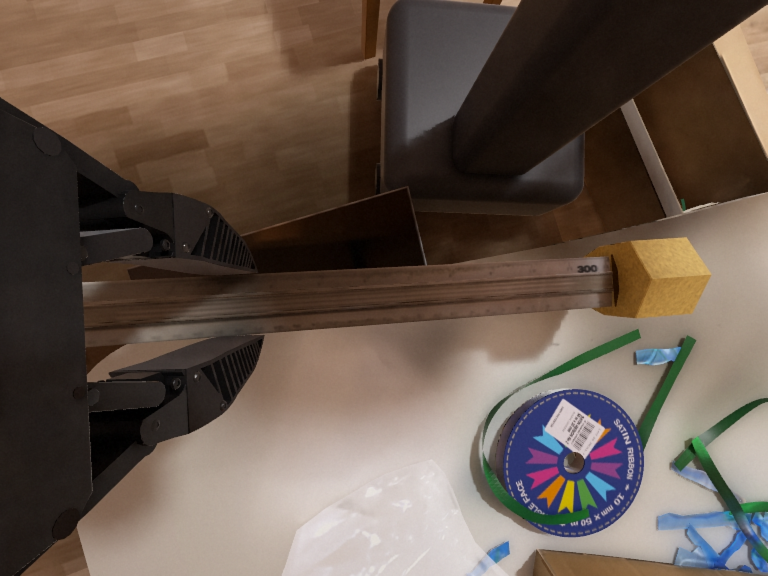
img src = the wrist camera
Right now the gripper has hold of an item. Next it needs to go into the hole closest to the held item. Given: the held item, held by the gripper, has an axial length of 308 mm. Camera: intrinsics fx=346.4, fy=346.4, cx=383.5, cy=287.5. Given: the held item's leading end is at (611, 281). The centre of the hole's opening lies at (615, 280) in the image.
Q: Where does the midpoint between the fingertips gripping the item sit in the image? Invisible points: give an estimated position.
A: (237, 305)

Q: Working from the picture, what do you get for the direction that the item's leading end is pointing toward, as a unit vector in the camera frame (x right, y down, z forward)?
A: [0.98, -0.06, 0.17]

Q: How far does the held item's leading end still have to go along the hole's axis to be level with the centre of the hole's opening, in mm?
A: 3.3 mm

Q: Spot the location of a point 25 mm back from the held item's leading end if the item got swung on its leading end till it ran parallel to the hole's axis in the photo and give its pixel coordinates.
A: (573, 284)

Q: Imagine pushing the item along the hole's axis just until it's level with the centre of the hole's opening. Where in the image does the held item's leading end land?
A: (616, 281)

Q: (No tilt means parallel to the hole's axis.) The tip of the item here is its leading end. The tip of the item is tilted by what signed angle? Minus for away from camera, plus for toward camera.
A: -5.2°

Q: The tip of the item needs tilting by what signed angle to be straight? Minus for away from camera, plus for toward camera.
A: +5.2°

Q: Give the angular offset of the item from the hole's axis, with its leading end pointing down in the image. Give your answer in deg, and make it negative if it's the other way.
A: +0.5

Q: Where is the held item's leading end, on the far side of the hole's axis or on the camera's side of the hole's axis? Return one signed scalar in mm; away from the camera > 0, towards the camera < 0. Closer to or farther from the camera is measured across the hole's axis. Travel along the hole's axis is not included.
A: -0.4
